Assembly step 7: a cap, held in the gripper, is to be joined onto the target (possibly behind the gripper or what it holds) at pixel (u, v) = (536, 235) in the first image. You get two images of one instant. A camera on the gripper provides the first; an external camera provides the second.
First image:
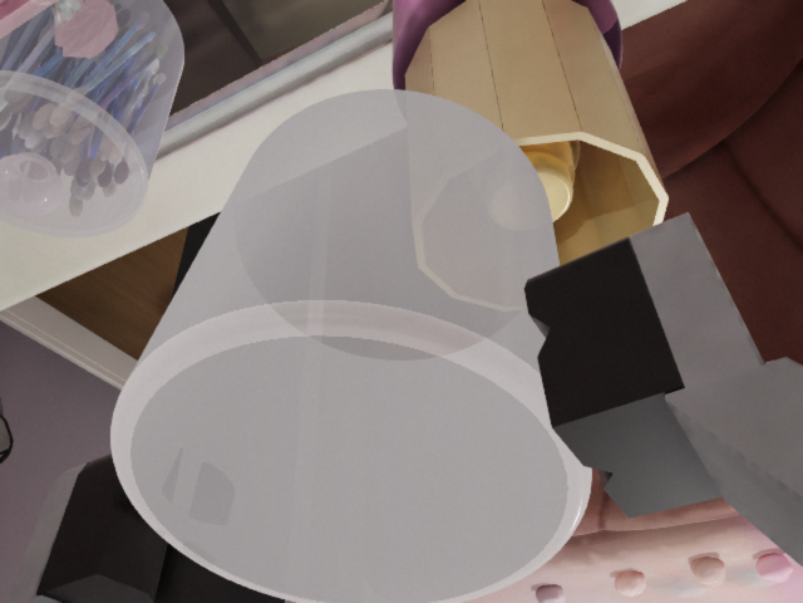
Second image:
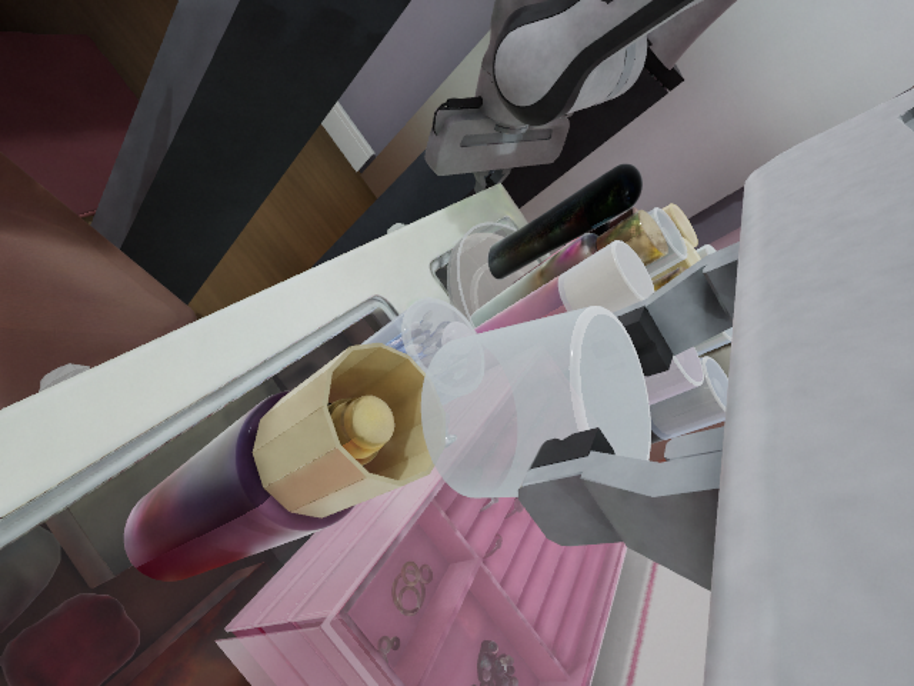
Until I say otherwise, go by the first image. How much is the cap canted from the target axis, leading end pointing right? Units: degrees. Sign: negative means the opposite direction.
3
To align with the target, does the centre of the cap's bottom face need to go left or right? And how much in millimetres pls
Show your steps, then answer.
Leading end at (391, 244), target at (536, 235)
Gap along the axis ≈ 8.2 mm
Pushed straight on, it lands at (390, 207)
Its miss has a component of 141.4 px left
Scale that way ≈ 6.04 px/mm
Offset = 141.4 / 6.04 = 23.4 mm
=> right, 23.4 mm
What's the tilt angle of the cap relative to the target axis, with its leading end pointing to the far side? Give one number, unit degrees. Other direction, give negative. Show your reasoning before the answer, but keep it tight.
If it were straight, the cap would be seen about 47° from end-on
It's seen about 34° from end-on
Its rear end leans 47 - 34 = 13° to the near side, so its leading end points to the far side
=> 13
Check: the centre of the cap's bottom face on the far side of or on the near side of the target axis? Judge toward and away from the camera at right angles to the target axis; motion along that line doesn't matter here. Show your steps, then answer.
The first image: leading end at (391, 244), target at (536, 235)
The second image: leading end at (474, 415), target at (390, 409)
Let g be the gap along the axis, d the offset away from the first image's camera, and s the offset to the right in the first image
s ≈ -23.4 mm
In the first image it looks -3.5 mm out along the axis: 0.74 g + 0.67 d + 0.09 s = -3.5
In the second image it looks 14.3 mm across the axis (down is positive): -0.99 d - 0.15 s = 14.3
Solving: g = 8.0 mm, d = -10.9 mm
=> near side
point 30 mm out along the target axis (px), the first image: (567, 387)
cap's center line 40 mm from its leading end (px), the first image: (360, 450)
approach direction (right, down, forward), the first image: [-0.02, -0.79, 0.62]
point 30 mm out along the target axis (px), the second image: (460, 370)
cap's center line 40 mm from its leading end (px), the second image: (596, 400)
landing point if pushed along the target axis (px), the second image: (456, 423)
